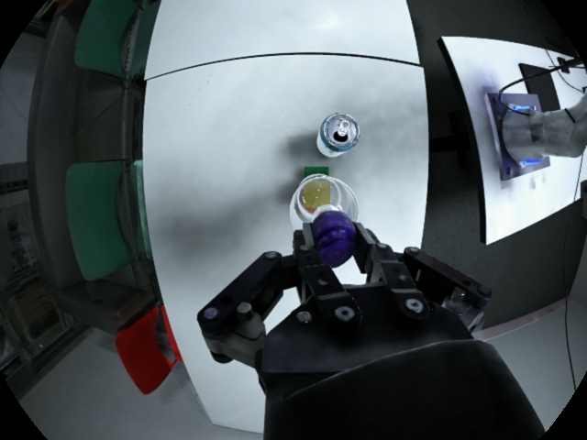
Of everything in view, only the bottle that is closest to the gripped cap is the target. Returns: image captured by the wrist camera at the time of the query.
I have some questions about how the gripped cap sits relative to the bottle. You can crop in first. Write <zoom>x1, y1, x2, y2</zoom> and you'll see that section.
<zoom>290, 200, 390, 300</zoom>
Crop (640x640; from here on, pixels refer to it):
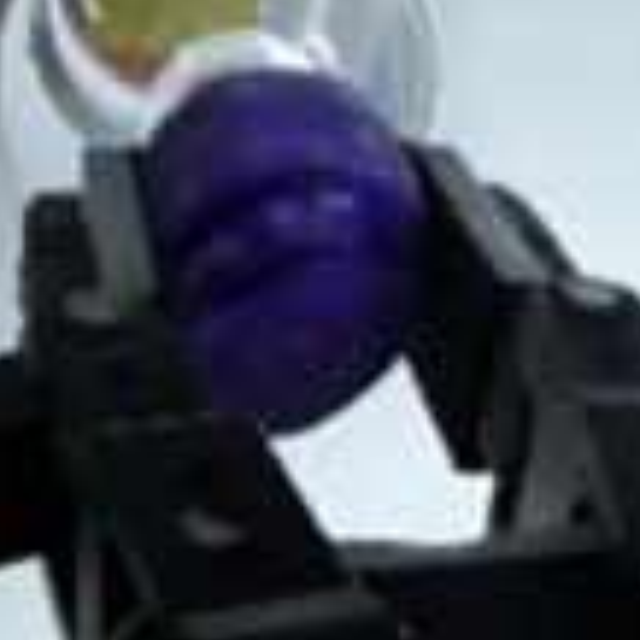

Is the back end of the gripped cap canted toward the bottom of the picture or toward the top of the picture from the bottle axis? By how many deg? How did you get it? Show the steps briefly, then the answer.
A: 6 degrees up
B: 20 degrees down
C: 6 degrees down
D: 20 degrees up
Leading end at (268, 186)
20 mm back along its center line: (296, 298)
If it were straight, that would be at (286, 237)
The difference has a component of 65.0 px toward the bottom of the picture
At about 9.3 px/mm, that's 65.0 / 9.3 = 7.0 mm
Its back end leans asin(7.0 / 20) = 20° that way, so its leading end points toward the top of the picture
Answer: B

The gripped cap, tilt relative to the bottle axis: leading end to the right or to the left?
left

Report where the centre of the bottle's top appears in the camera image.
(248, 156)

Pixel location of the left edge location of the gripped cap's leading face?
(126, 191)

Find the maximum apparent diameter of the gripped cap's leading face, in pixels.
276 px

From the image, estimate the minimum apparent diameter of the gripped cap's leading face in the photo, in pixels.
226 px

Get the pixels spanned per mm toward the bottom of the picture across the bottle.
7.8

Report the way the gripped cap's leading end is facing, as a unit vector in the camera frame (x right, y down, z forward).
[-0.01, -0.55, 0.84]

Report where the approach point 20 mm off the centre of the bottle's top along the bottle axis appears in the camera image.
(263, 198)

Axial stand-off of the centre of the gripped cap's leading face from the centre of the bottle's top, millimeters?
Hard to tell from nearly end-on: roughly 12 to 31 mm. A side view would settle it.

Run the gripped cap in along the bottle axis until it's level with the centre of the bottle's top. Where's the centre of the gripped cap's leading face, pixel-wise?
(256, 155)
